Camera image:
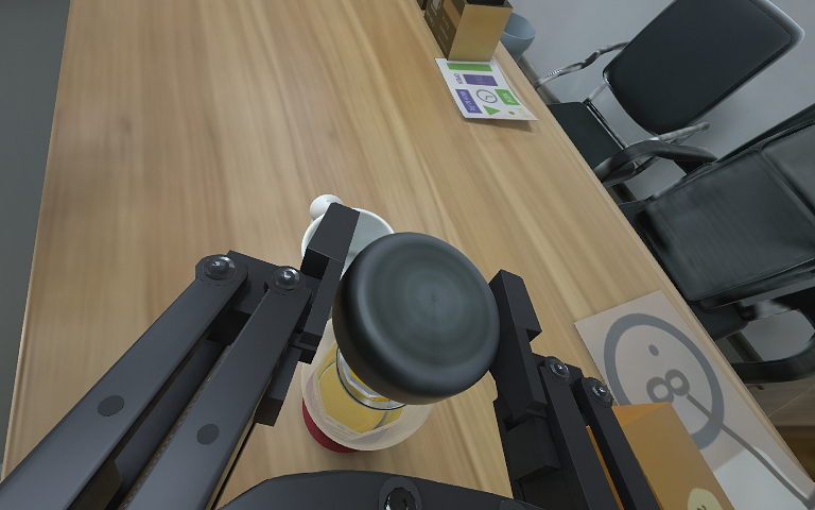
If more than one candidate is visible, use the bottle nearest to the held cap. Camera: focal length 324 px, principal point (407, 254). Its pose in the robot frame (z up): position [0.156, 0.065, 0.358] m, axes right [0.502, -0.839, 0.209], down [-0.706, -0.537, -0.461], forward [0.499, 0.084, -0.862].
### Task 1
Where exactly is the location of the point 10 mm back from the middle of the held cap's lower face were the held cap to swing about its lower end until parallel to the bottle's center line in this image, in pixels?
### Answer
(419, 306)
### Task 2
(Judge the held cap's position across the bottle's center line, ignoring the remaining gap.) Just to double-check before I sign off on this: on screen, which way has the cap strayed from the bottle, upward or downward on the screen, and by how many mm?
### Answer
Downward, 2.7 mm
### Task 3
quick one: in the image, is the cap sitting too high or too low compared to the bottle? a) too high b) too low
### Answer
b
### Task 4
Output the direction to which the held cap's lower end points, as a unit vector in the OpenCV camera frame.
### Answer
[-0.42, 0.51, 0.75]
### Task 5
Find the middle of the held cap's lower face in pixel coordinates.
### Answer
(410, 318)
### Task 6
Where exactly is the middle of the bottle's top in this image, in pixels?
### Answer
(386, 347)
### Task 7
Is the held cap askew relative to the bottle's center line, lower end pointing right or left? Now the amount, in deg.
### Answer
13° left
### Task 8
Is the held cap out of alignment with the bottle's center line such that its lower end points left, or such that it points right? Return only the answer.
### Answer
Left
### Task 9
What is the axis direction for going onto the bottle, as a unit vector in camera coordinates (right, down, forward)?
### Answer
[-0.21, 0.46, 0.86]
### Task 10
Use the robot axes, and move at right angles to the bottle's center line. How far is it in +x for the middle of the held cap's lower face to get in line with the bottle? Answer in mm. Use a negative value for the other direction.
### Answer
2.8
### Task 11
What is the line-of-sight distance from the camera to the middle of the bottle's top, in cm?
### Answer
13.2 cm
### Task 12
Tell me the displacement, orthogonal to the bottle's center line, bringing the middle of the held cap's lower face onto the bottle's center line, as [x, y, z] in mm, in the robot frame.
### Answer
[2.8, 0.6, 0.0]
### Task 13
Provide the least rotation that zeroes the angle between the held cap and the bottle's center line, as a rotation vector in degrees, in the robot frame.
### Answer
[-8, -11, 0]
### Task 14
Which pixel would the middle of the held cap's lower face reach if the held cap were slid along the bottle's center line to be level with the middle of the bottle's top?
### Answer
(383, 354)
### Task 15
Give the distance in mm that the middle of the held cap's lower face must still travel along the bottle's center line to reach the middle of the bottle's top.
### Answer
Unclear when looking along the axis: probably 41 to 55 mm. A look from the side would settle it.
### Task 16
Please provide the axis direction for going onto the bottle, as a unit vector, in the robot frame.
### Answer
[0.00, 0.00, -1.00]
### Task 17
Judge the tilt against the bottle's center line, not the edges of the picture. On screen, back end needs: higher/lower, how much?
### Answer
Lower, 5°
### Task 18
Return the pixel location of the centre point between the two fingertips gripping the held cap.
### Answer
(421, 267)
